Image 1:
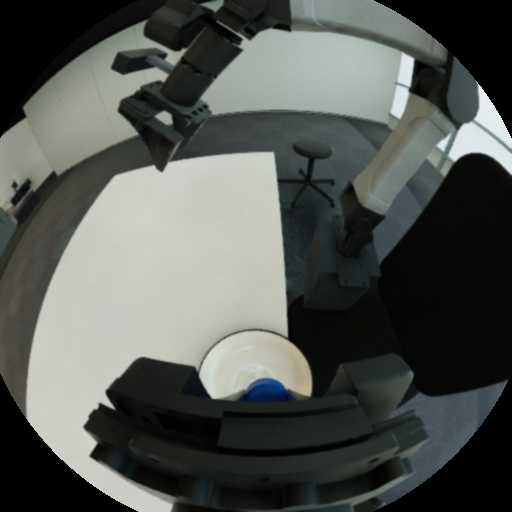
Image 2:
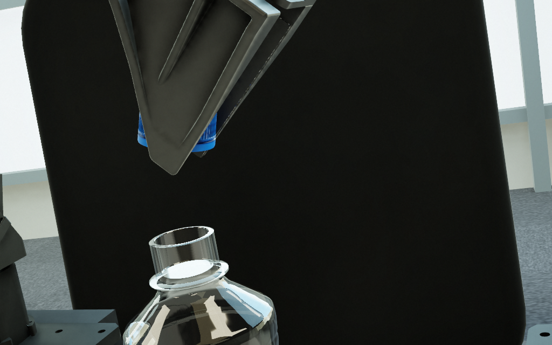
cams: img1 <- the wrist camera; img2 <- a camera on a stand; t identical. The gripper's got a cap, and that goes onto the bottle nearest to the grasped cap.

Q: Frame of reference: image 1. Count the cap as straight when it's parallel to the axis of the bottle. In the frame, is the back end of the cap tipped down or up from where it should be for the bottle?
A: down

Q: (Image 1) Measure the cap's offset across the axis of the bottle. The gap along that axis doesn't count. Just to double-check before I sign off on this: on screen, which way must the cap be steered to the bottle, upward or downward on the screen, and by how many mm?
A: Downward, 1.0 mm

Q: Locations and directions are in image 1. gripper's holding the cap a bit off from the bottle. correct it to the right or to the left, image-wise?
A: to the left
